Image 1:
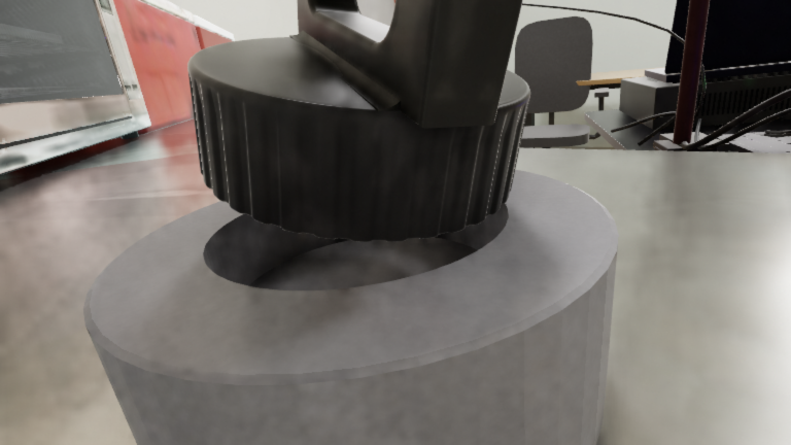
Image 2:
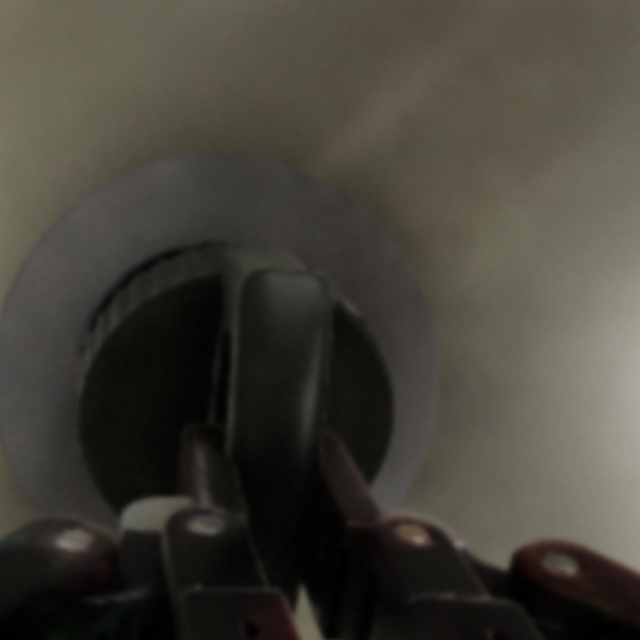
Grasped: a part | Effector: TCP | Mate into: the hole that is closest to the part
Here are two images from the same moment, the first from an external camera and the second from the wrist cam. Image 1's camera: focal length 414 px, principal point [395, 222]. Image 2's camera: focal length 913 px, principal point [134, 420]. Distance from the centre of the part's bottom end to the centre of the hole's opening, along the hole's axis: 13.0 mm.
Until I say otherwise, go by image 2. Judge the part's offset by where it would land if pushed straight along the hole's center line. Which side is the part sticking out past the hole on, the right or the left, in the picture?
right
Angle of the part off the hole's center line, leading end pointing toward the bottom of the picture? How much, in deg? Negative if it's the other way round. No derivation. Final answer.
-15
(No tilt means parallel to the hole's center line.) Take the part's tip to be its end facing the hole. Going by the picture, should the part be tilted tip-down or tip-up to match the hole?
tip-down
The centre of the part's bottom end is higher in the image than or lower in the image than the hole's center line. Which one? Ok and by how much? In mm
0 mm
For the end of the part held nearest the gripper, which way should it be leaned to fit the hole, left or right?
left
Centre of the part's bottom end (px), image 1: [361, 162]
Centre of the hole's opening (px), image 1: [357, 217]
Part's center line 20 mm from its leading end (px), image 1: [366, 74]
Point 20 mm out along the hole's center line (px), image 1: [345, 134]
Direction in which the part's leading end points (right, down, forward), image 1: [-0.09, 0.85, 0.52]
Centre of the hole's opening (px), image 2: [211, 385]
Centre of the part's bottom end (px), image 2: [225, 390]
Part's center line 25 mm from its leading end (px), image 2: [238, 434]
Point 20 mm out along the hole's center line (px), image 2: [212, 395]
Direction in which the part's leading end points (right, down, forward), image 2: [-0.02, -0.40, 0.91]
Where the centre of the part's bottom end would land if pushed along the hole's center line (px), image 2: [223, 383]
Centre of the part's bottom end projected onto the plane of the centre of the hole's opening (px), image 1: [368, 213]
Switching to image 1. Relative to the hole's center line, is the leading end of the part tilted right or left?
Left
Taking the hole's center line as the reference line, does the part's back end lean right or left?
Right
